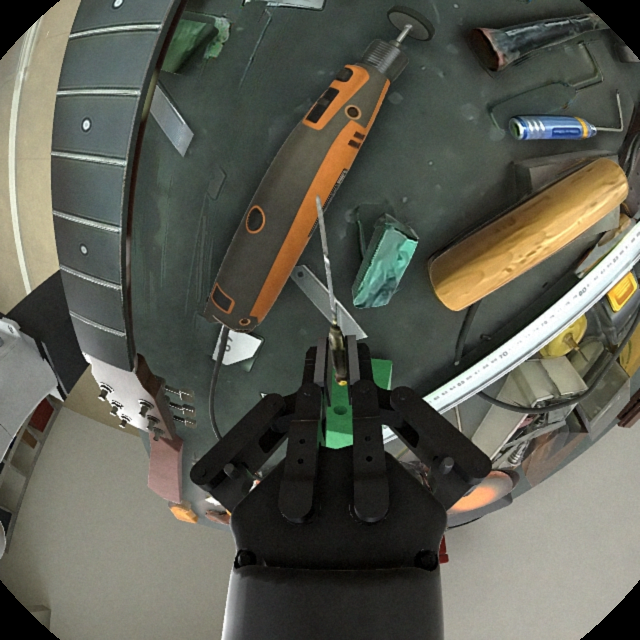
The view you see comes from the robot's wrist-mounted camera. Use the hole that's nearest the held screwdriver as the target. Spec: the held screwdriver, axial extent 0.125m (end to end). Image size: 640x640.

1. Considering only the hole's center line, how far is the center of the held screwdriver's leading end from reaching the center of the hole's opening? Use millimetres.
32 mm
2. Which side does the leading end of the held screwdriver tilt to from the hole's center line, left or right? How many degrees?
right, 0.9 deg
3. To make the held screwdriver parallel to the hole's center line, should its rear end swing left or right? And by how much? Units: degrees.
right, 0.9 deg
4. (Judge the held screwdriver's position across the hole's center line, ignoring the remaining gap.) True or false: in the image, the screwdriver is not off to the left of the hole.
True
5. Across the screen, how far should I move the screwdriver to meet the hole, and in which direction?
3 mm to the left
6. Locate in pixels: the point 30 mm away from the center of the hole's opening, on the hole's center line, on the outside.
[337, 384]
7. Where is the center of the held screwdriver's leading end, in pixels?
[342, 382]
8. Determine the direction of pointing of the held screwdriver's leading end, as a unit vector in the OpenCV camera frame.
[0.13, 0.76, 0.64]
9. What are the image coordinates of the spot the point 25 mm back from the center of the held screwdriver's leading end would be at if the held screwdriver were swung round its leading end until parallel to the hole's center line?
[339, 355]
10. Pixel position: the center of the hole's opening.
[340, 410]
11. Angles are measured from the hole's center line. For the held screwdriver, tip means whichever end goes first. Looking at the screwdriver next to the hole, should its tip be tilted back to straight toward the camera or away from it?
Its tip should be tilted back toward the camera.
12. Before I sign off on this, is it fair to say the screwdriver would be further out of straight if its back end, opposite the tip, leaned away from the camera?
No
